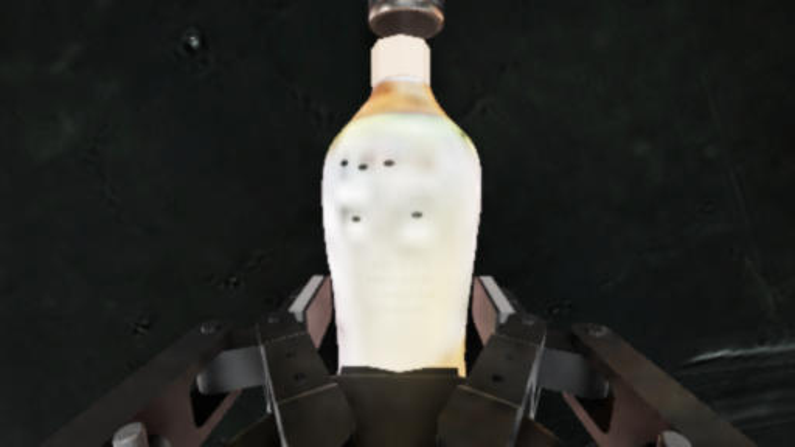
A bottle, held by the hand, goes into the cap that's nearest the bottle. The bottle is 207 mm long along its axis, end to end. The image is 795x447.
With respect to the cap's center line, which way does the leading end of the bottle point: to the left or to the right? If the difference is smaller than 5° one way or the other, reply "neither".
neither
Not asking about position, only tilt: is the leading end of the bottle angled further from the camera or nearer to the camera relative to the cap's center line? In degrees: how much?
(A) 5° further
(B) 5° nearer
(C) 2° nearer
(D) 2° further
A
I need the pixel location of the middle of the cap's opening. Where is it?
(406, 26)
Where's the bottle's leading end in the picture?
(400, 49)
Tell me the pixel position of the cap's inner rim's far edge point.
(405, 39)
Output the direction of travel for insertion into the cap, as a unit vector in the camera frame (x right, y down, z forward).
[0.02, -0.99, -0.15]
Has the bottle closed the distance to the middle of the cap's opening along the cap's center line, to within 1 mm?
No
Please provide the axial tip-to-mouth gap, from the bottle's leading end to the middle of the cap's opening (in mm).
8.4
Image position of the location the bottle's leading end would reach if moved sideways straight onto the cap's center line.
(405, 47)
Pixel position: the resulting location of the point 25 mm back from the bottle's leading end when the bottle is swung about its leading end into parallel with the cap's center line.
(399, 109)
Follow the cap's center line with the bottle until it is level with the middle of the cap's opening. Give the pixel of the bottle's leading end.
(401, 28)
